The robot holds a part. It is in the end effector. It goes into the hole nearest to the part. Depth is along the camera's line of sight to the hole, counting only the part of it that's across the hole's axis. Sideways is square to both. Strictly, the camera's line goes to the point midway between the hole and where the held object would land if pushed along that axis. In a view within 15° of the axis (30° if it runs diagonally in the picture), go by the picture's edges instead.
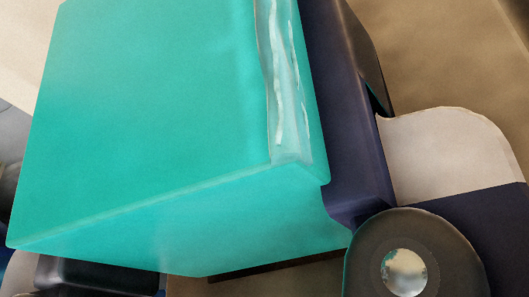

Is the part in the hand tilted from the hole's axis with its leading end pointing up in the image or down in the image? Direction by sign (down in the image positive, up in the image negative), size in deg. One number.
-2
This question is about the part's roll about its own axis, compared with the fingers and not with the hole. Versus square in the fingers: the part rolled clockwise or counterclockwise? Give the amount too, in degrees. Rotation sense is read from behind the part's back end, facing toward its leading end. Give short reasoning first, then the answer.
Across its leading end, its midline runs from x=196, y=176 to x=378, y=118
Square in the fingers, that would run from x=196, y=175 to x=378, y=119
So it's rolled about 1° counterclockwise
So: counterclockwise, 1°
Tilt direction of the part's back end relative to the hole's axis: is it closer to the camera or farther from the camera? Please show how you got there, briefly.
If it were straight, the part would be seen about 40° from end-on
It's seen about 33° from end-on
Its back end leans 40 - 33 = 7° closer to the camera, so its leading end points farther from the camera
So: closer
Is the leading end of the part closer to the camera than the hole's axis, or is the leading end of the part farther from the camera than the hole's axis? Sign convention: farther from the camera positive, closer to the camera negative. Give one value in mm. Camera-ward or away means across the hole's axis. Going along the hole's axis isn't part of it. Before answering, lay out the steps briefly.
Leading end at x=278, y=149, hole at x=289, y=160
Gap along the axis ≈ 8.9 mm
Pushed straight in, it lands at x=298, y=165
Its miss has a component of 9.9 px closer to the camera
Scale that way ≈ 3.45 px/mm
Offset = 9.9 / 3.45 = 2.9 mm
So: -2.9
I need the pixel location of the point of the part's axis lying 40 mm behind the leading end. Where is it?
x=158, y=65
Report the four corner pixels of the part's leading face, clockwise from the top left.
x=194, y=96, x=352, y=32, x=412, y=234, x=197, y=279
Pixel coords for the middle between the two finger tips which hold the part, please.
x=219, y=56
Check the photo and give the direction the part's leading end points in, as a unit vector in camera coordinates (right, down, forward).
[0.51, 0.45, 0.74]
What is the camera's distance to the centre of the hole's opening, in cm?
10.3 cm
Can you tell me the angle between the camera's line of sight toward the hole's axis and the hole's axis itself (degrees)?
38°
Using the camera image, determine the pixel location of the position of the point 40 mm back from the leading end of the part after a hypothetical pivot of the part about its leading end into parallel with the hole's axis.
x=150, y=49
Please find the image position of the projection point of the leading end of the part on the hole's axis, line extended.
x=270, y=144
